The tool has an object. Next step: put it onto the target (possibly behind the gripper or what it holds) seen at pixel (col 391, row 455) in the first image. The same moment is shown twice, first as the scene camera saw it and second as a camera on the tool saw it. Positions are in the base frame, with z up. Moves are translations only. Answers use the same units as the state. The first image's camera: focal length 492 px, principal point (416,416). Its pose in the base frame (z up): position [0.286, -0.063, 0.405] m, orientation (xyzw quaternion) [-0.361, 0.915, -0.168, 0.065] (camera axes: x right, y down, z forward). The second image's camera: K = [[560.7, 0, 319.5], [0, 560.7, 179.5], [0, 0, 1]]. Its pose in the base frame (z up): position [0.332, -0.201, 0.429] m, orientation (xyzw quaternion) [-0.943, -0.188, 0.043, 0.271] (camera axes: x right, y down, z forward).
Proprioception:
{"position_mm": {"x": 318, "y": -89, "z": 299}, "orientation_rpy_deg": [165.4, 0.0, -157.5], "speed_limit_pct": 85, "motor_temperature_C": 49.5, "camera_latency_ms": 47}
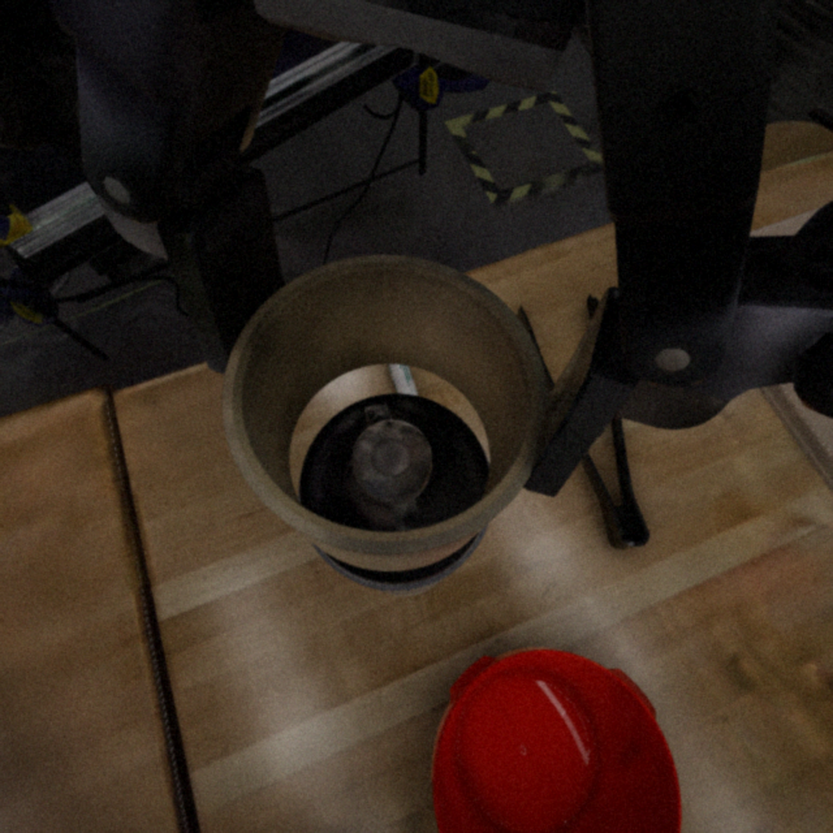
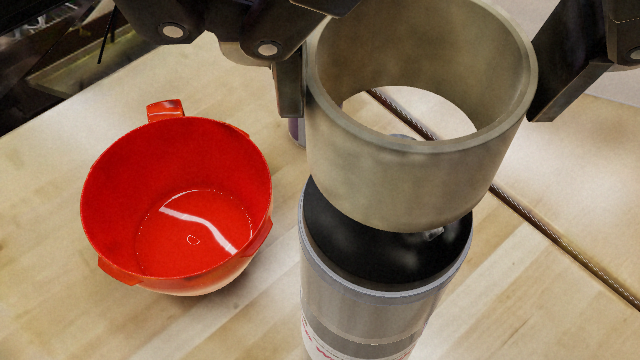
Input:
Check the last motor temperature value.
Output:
49.5 C
